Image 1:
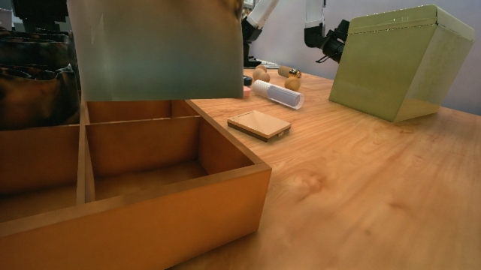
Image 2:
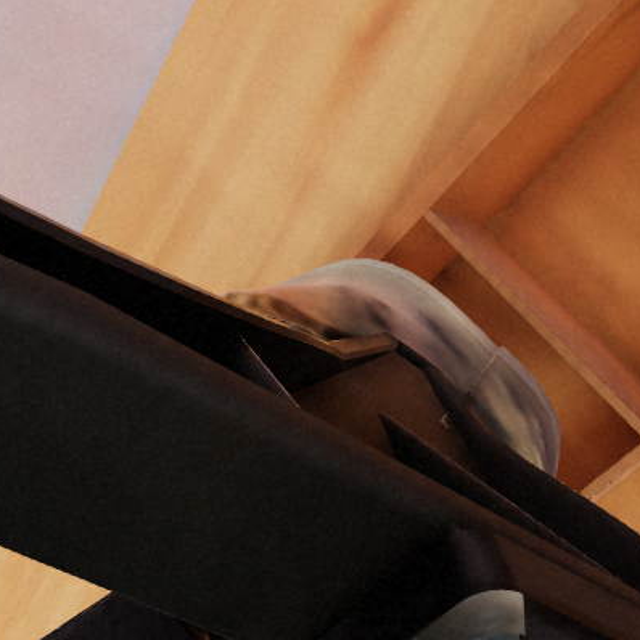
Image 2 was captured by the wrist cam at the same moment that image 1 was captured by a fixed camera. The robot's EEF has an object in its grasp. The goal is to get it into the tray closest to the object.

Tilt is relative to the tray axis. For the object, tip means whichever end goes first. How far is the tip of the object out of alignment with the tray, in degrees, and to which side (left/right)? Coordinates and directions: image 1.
3 degrees, right
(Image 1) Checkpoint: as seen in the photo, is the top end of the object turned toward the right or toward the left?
left
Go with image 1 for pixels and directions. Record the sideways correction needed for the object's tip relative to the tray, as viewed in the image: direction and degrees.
Left, 3°
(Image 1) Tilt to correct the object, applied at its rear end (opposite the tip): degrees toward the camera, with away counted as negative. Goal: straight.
16°
